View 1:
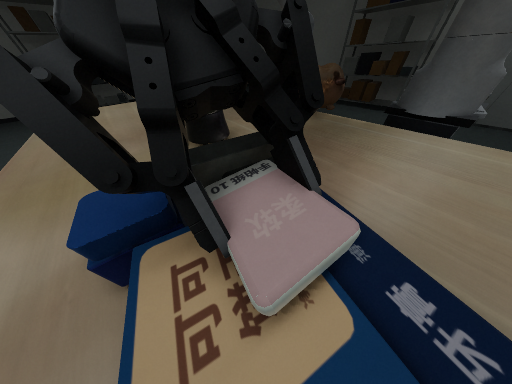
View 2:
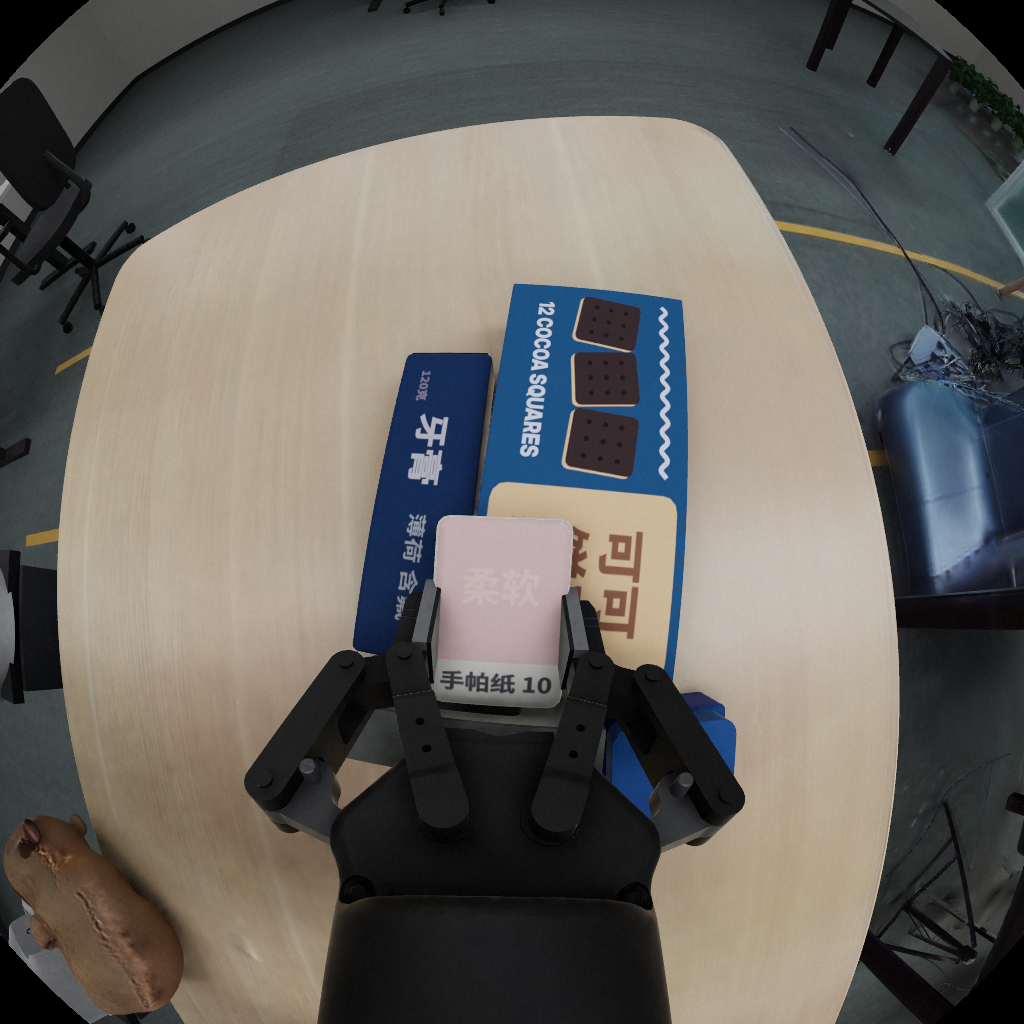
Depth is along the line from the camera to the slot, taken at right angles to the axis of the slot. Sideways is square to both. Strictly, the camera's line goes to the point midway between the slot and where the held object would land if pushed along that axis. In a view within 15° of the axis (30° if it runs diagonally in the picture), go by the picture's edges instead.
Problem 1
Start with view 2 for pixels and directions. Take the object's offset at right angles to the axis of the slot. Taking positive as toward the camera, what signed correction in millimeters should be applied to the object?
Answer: -4.5 mm
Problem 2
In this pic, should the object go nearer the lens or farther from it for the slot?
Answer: Farther
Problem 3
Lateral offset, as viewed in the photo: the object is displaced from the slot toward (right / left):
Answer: Right
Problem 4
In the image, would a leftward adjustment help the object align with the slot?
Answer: Yes
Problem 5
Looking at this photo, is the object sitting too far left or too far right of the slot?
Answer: It's sitting too far right.
